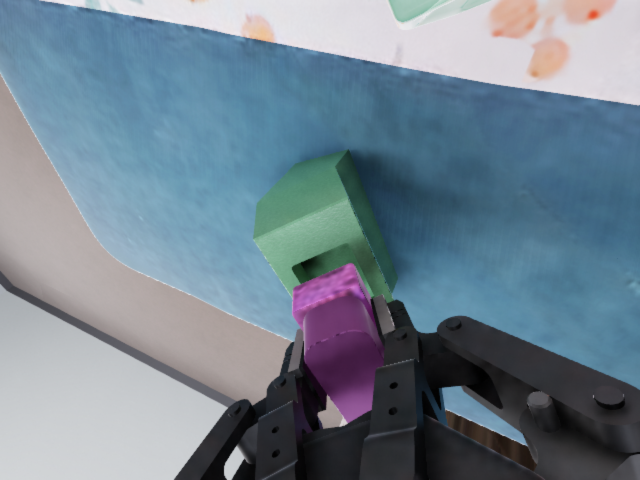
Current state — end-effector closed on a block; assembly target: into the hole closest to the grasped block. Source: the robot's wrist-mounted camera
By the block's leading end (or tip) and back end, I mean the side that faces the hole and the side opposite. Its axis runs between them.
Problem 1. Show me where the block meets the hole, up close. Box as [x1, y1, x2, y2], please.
[180, 130, 480, 430]
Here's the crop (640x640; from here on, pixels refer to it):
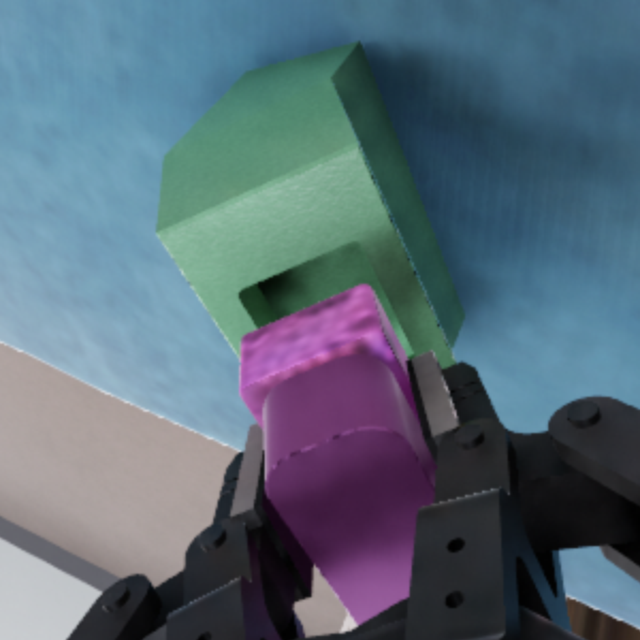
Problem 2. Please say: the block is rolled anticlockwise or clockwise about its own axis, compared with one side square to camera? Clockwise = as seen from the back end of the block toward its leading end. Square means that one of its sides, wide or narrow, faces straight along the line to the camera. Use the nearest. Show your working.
Across its leading end, its midline runs from (297, 432) to (420, 382)
Square to the camera, that would run from (292, 419) to (424, 396)
So it's rolled about 15° anticlockwise
Final answer: anticlockwise
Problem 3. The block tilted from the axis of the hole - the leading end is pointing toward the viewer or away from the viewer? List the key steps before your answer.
If it were straight, the block would be seen about 46° from end-on
It's seen about 41° from end-on
Its back end leans 46 - 41 = 5° toward the viewer, so its leading end points away from the viewer
Final answer: away
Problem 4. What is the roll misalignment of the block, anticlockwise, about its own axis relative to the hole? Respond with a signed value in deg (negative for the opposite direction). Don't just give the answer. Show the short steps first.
Across its leading end, its midline runs from (297, 432) to (420, 382)
Matched to the hole, that would run from (297, 431) to (421, 383)
So it's rolled about 1° anticlockwise
Final answer: 1
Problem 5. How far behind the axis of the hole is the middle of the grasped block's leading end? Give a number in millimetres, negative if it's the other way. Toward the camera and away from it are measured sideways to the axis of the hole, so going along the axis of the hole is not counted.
-6.3
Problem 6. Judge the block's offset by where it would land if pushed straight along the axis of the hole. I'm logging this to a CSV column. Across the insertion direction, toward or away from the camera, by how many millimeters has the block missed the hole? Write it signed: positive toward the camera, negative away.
6.3
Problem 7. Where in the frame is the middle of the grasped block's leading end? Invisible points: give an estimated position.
(358, 407)
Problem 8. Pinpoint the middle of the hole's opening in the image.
(344, 353)
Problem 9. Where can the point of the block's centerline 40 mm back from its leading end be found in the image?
(384, 544)
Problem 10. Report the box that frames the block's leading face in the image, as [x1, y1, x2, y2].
[237, 280, 465, 514]
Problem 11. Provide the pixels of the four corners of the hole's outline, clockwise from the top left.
(234, 292), (358, 238), (439, 405), (332, 448)
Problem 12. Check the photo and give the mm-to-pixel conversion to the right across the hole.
3.6
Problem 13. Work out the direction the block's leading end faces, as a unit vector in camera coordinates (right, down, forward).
[-0.05, -0.46, 0.89]
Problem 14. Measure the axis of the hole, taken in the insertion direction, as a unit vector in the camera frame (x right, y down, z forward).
[-0.11, -0.52, 0.85]
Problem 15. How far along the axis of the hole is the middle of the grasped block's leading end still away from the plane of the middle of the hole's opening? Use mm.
27.5 mm
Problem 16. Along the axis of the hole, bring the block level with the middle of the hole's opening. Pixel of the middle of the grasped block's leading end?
(340, 336)
